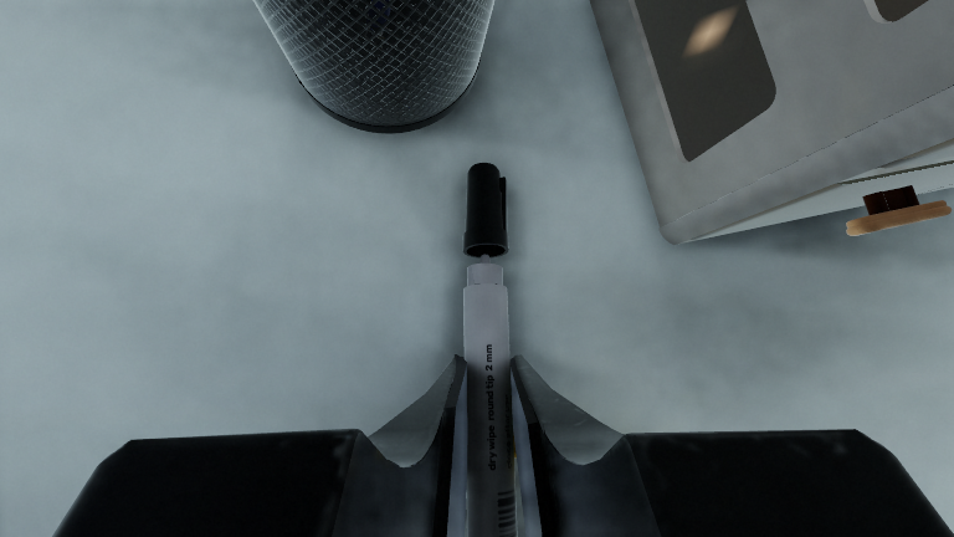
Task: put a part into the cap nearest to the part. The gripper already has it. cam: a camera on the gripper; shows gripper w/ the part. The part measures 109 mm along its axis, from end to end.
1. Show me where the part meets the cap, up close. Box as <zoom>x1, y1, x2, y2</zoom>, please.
<zoom>380, 160, 570, 350</zoom>
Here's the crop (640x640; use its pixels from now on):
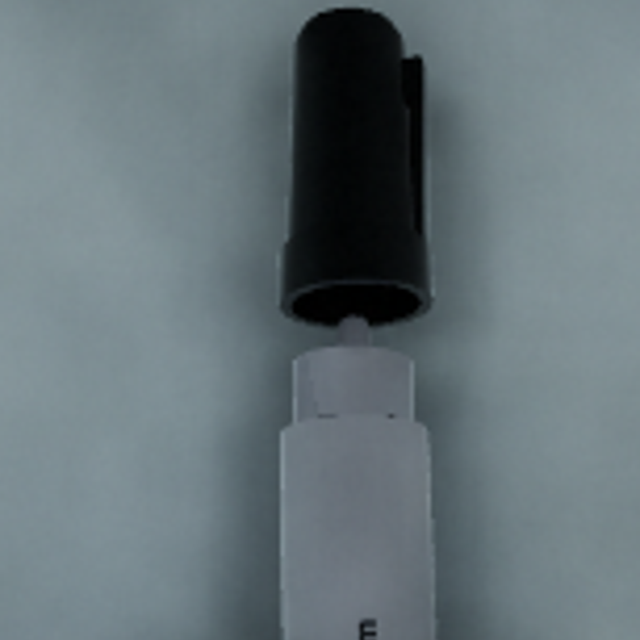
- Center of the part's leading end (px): (353, 316)
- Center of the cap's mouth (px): (356, 305)
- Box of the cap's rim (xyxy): [291, 283, 421, 325]
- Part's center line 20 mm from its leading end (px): (358, 498)
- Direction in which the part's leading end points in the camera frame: [-0.02, -0.96, 0.29]
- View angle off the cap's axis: 71°
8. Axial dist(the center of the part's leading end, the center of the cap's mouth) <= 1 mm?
Yes
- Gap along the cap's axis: 1 mm
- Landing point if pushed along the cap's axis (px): (353, 310)
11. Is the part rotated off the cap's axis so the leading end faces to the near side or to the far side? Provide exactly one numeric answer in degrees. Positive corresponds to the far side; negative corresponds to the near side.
0
